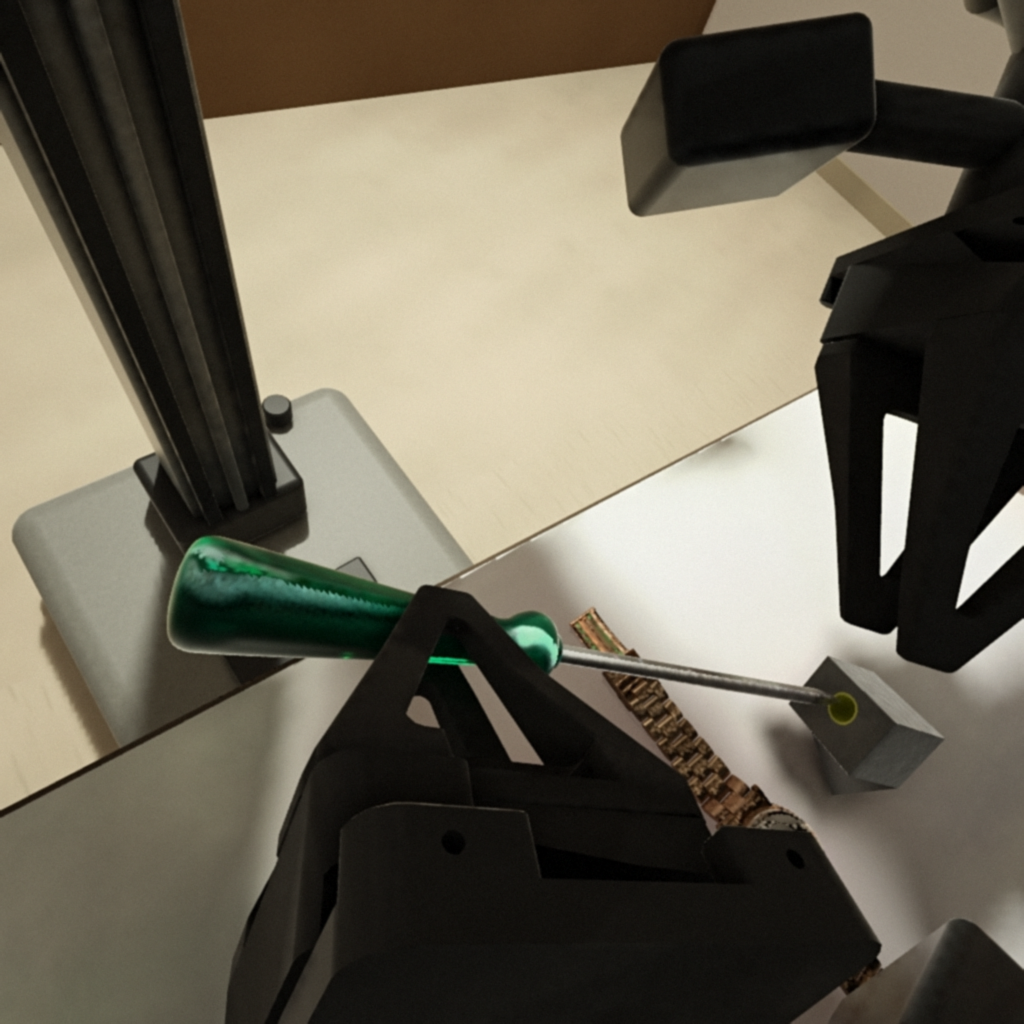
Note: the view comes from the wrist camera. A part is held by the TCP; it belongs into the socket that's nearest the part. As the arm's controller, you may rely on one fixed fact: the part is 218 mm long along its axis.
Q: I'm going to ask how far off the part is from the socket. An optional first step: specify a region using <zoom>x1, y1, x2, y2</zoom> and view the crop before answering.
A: <zoom>790, 650, 890, 750</zoom>
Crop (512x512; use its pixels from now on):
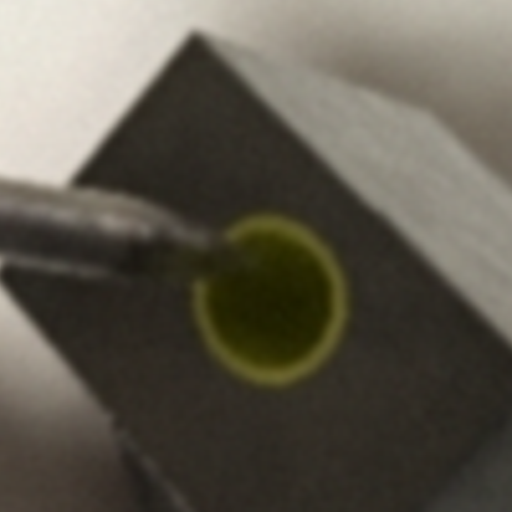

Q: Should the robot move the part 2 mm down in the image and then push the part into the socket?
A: Not yet. Swing the part's rear end 6° up in the image, pivoting on its leading end. Then make that move, and push it straight in.

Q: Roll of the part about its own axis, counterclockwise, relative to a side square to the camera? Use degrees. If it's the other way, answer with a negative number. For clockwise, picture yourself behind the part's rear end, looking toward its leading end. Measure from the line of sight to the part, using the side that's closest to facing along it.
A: -30

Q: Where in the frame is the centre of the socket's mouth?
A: x=268, y=299

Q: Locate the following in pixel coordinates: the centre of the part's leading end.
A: x=253, y=260

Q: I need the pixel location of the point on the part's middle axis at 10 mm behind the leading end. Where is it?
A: x=154, y=243

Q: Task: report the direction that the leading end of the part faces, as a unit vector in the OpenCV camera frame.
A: [0.89, 0.23, 0.39]

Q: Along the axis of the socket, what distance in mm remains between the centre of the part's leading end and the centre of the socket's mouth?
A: 2 mm

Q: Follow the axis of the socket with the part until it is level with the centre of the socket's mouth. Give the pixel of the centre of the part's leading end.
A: x=271, y=265

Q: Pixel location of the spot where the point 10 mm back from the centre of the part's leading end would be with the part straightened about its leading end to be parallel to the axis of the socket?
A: x=159, y=229

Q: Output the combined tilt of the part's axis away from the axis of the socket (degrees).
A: 6°
